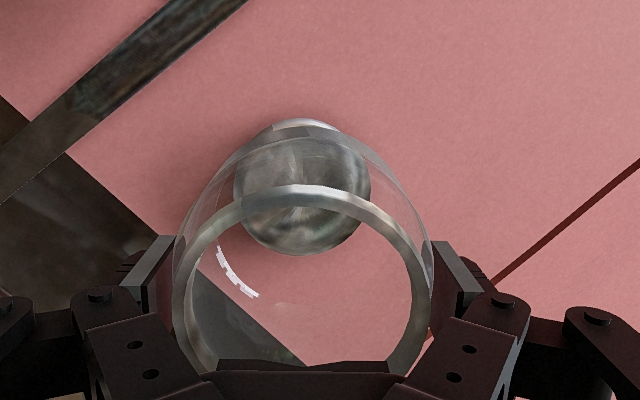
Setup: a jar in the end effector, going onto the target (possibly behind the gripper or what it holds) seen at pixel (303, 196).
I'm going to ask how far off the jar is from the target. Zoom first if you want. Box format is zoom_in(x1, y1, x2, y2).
zoom_in(220, 80, 480, 340)
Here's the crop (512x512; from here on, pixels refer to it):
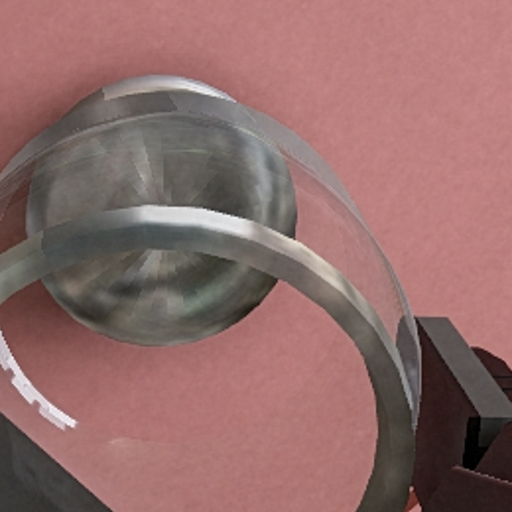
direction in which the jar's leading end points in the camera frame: [-0.01, -0.32, 0.95]
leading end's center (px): (169, 286)
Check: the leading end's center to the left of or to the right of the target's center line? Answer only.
left
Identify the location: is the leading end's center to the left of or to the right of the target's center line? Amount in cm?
0.21 cm left
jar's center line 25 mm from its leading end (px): (166, 341)
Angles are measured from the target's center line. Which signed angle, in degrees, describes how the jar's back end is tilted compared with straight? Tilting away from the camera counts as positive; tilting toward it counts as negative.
-2°
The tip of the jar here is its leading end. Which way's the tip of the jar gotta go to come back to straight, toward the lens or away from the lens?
Toward
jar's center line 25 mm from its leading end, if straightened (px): (183, 341)
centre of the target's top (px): (164, 229)
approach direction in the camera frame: [-0.12, -0.32, 0.94]
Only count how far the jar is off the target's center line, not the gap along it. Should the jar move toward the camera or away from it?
away
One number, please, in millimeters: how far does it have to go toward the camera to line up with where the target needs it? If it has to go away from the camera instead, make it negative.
-8.1 mm
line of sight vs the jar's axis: 21°
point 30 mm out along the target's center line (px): (176, 271)
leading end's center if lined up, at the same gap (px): (190, 320)
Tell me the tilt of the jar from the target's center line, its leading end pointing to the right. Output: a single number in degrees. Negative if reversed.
6
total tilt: 6°
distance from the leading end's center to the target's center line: 0.84 cm
